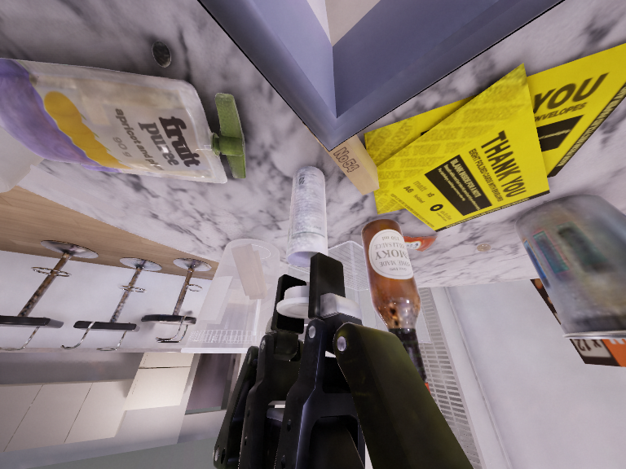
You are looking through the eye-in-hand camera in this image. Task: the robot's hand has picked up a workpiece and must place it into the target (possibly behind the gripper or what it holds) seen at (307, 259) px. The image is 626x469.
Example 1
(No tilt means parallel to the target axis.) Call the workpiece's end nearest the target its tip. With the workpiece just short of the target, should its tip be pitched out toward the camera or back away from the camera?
Out toward the camera
